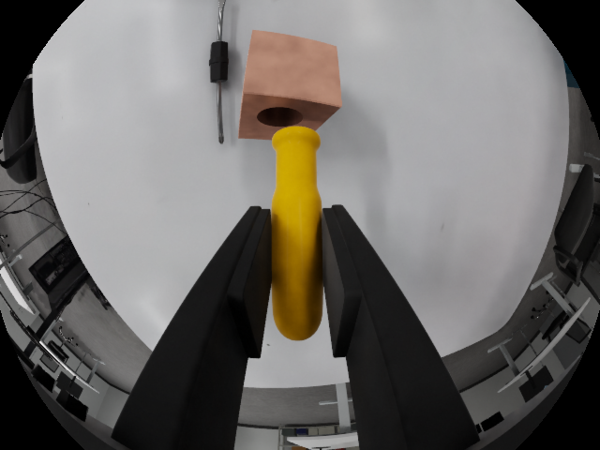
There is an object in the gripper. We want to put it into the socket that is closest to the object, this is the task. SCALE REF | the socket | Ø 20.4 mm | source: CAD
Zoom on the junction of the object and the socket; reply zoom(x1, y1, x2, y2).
zoom(180, 0, 490, 310)
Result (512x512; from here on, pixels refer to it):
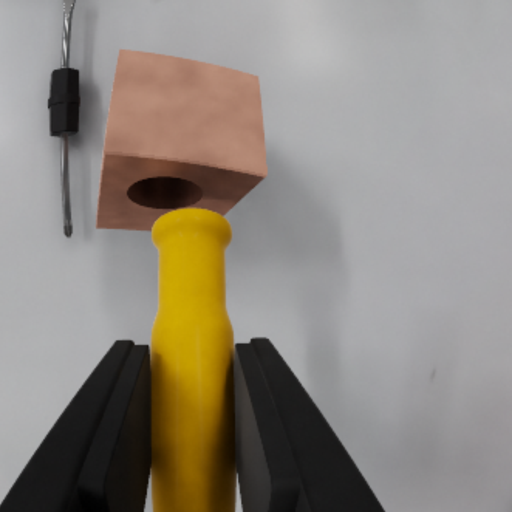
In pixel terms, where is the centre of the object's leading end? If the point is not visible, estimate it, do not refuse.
(191,227)
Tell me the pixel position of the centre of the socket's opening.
(164,194)
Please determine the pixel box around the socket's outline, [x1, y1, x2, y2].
[126, 176, 202, 209]
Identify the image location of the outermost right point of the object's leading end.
(231,228)
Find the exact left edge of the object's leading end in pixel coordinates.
(151,227)
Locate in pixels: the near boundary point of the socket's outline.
(163,176)
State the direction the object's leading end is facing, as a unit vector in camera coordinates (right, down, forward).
[-0.01, -0.99, 0.13]
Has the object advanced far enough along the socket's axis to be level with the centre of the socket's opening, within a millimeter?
no
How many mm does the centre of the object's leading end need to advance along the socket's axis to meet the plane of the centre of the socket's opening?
12.4 mm
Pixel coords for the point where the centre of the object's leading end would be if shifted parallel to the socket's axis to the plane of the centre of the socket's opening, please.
(192,182)
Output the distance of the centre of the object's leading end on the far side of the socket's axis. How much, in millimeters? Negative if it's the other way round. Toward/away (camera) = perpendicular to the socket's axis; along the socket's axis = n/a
-7.1
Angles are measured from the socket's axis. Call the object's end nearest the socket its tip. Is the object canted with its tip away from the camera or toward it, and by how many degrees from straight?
Tip away from the camera, 10°
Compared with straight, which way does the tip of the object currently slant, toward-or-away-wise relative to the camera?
Away from the camera
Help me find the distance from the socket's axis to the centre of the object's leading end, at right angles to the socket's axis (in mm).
10.0 mm
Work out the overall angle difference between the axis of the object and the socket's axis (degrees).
10 degrees
